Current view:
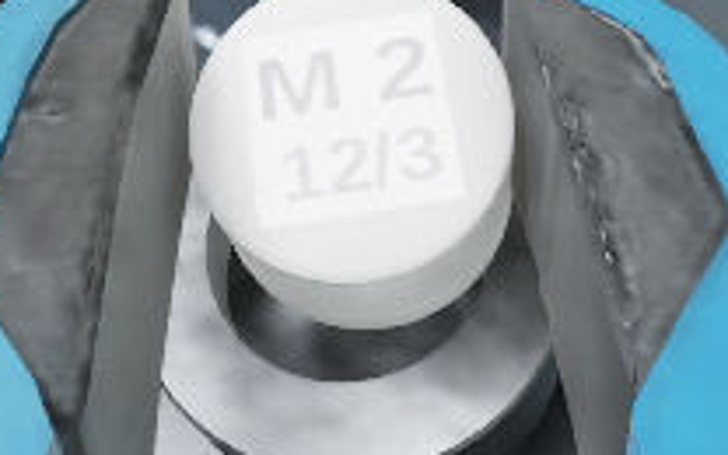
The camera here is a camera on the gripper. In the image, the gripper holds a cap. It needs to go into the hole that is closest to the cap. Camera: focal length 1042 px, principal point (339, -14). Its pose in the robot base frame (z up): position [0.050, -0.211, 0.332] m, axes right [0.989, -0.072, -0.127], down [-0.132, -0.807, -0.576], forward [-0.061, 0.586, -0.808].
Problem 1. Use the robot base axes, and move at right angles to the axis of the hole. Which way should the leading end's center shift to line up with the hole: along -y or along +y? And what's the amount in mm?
-y, 2.5 mm
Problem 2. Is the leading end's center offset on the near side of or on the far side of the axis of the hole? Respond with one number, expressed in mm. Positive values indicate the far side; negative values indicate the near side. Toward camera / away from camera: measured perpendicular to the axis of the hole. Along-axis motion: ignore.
1.6
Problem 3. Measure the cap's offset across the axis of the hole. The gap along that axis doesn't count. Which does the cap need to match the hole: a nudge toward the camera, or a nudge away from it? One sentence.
It needs a nudge toward the camera.
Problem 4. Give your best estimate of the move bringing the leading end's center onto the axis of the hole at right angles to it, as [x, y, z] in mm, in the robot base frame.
[-4.7, -2.5, 0.0]
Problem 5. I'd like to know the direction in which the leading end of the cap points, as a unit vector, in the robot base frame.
[-0.01, 0.15, -0.99]
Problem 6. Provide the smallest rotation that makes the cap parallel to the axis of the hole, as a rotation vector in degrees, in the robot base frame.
[-9, -1, 0]
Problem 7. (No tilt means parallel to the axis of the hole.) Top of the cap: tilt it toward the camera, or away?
Away
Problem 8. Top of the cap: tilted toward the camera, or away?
Toward
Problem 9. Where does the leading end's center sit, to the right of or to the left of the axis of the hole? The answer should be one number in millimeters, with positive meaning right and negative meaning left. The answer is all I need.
5.1
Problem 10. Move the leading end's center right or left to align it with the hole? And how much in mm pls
Left, 5.1 mm
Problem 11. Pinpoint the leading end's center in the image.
(366, 178)
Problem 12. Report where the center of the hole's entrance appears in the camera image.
(346, 234)
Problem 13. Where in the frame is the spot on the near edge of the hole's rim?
(384, 376)
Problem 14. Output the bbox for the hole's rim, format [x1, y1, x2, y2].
[205, 107, 490, 381]
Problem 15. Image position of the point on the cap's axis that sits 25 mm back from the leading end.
(350, 120)
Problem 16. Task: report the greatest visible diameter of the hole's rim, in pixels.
289 px
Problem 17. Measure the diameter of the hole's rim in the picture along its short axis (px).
271 px
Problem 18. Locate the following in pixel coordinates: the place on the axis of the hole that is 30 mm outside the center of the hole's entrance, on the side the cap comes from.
(317, 145)
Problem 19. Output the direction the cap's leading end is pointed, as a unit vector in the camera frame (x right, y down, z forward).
[0.10, 0.45, 0.89]
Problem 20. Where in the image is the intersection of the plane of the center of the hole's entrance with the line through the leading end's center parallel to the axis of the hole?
(375, 215)
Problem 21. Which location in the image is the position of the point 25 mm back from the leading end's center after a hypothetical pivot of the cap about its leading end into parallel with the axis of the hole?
(344, 92)
